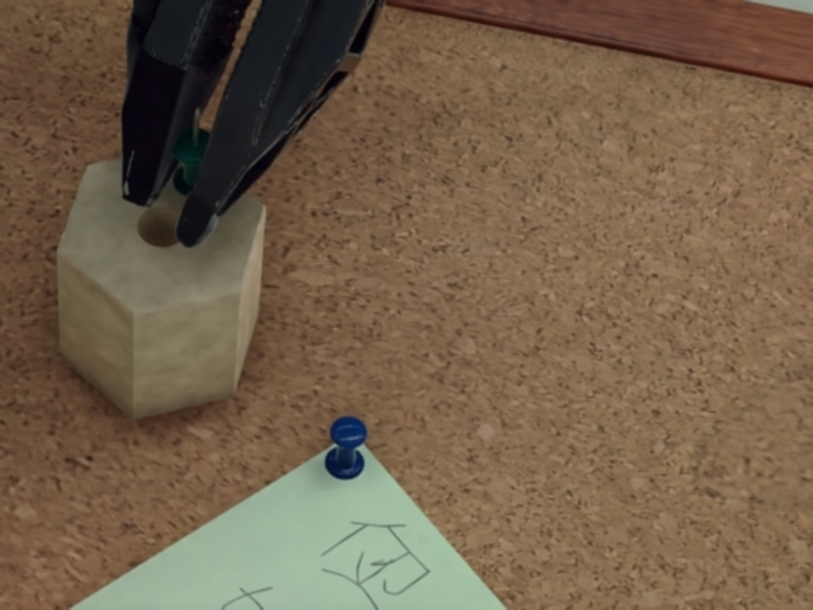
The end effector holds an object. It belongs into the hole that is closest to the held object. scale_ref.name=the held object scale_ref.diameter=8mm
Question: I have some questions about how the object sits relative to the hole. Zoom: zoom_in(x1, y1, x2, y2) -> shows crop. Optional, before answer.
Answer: zoom_in(80, 10, 330, 260)
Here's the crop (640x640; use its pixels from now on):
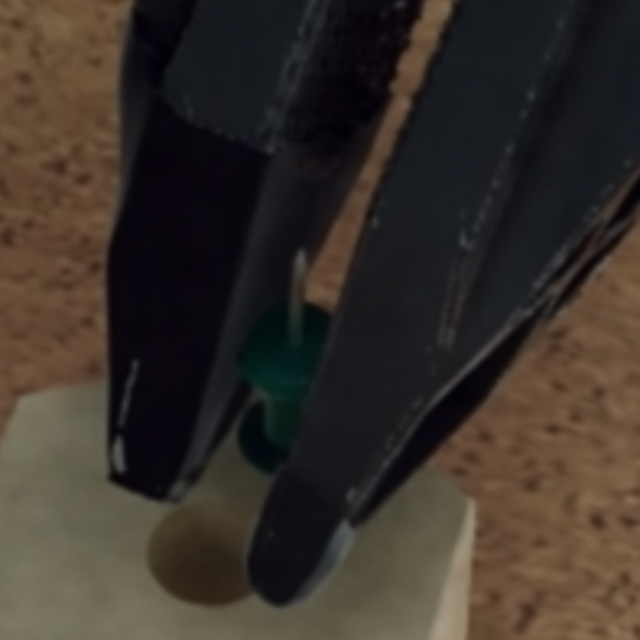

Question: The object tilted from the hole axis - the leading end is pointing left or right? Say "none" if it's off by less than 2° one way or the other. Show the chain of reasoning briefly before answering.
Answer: Leading end at (285, 445)
20 mm back along its center line: (298, 282)
If it were straight, that would be at (291, 276)
The difference has a component of 7.2 px right
At about 14.63 px/mm, that's 7.2 / 14.63 = 0.5 mm
Its upper end leans asin(0.5 / 20) = 1° that way, so its leading end points left
=> none

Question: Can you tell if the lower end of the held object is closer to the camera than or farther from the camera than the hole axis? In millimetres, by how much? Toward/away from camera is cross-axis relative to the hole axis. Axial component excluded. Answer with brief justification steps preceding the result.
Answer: Leading end at (285, 445), hole at (210, 553)
Gap along the axis ≈ 8.2 mm
Pushed straight in, it lands at (283, 512)
Its miss has a component of 43.2 px farther from the camera
Scale that way ≈ 11.48 px/mm
Offset = 43.2 / 11.48 = 3.8 mm
=> 3.8 mm farther

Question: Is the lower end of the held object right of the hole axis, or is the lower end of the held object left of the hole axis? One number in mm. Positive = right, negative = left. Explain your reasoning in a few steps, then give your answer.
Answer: Leading end at (285, 445), hole at (210, 553)
Gap along the axis ≈ 8.2 mm
Pushed straight in, it lands at (283, 512)
Its miss has a component of 71.9 px right
Scale that way ≈ 14.03 px/mm
Offset = 71.9 / 14.03 = 5.1 mm
=> 5.1

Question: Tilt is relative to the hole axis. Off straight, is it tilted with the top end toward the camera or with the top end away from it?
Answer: Top toward

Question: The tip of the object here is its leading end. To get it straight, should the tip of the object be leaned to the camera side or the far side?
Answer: Lean it 2° to the camera side.

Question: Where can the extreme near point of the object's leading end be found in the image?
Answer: (284, 487)

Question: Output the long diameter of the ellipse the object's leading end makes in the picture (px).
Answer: 99

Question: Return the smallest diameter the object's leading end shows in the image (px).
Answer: 82

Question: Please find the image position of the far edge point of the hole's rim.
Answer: (211, 501)

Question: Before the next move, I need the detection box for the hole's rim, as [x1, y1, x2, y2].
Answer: [146, 501, 274, 606]

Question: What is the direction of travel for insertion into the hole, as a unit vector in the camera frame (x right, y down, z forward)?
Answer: [-0.08, 0.55, 0.83]

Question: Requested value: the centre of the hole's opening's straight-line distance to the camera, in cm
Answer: 54.0 cm

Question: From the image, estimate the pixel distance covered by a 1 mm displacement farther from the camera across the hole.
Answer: 11.5

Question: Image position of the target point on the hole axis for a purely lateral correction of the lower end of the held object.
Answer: (211, 487)

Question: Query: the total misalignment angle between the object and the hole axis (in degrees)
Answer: 2
